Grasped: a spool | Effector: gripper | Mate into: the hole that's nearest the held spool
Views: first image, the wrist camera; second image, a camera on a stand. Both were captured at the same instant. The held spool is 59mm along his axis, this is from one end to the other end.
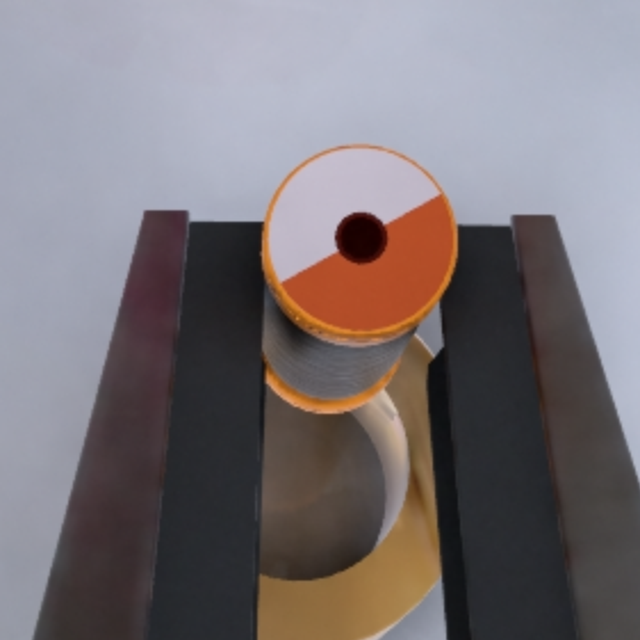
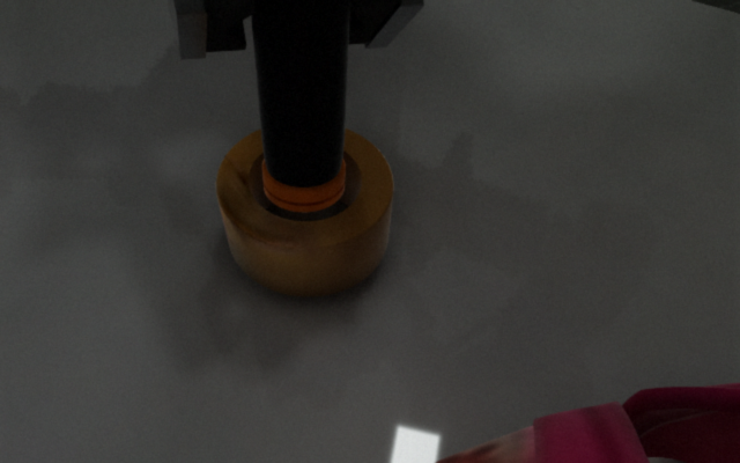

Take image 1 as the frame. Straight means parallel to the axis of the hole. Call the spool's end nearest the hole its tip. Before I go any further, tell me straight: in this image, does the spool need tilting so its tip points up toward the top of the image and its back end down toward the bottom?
No
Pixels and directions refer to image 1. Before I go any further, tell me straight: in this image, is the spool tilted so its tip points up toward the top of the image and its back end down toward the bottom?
Yes
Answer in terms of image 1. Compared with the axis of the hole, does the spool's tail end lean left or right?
left
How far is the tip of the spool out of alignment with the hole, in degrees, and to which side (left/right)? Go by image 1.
3 degrees, right
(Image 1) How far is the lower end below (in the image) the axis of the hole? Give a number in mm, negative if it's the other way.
-12
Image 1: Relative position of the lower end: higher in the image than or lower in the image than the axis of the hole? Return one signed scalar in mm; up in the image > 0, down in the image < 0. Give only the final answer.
12
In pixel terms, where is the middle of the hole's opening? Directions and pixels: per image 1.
[295, 459]
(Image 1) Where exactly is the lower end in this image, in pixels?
[327, 339]
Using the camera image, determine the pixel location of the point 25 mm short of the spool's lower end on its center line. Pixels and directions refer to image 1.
[339, 302]
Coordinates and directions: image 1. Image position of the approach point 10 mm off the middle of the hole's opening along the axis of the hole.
[303, 442]
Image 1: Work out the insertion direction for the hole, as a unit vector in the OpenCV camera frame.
[-0.16, 0.37, 0.92]
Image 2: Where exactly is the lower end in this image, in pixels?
[304, 186]
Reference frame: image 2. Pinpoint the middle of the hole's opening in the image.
[305, 177]
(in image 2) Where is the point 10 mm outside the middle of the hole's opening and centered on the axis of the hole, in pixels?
[303, 147]
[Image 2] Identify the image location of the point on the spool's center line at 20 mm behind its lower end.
[302, 107]
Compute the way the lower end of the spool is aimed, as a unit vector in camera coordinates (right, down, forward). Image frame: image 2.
[-0.06, 0.71, 0.70]
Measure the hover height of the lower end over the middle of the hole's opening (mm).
10
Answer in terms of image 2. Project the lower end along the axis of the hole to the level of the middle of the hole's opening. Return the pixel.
[306, 216]
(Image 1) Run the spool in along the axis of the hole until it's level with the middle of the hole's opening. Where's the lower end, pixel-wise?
[318, 359]
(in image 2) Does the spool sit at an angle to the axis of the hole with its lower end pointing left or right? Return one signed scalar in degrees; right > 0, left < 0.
-2
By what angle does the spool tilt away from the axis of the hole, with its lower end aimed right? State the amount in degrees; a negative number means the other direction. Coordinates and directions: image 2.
-2
